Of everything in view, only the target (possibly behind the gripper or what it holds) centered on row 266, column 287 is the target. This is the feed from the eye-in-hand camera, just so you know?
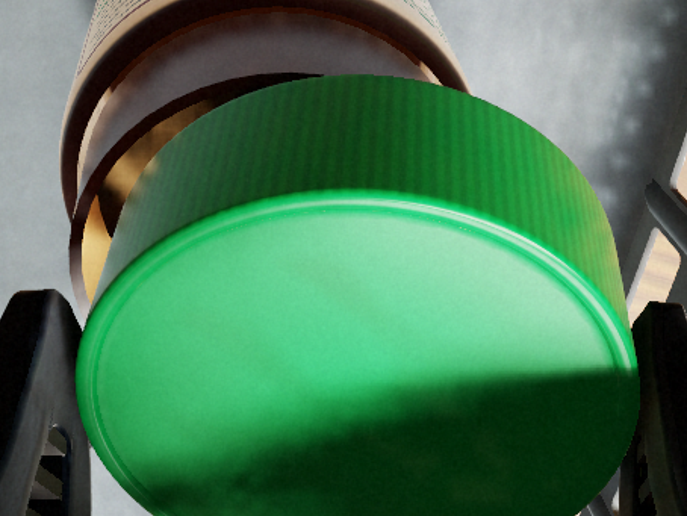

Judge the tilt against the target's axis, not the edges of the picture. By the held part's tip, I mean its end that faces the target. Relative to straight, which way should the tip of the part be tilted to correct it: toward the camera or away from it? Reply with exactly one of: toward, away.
away
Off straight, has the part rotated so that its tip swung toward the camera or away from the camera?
Toward the camera
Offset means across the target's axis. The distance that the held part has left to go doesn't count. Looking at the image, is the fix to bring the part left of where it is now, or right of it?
The fix is to bring it left.
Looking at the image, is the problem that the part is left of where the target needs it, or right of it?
It's right of it.
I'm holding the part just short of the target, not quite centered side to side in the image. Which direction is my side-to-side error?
Rightward.
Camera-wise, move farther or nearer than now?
Nearer
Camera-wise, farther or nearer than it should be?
Farther
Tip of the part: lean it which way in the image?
Left
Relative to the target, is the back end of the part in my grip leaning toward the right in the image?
No
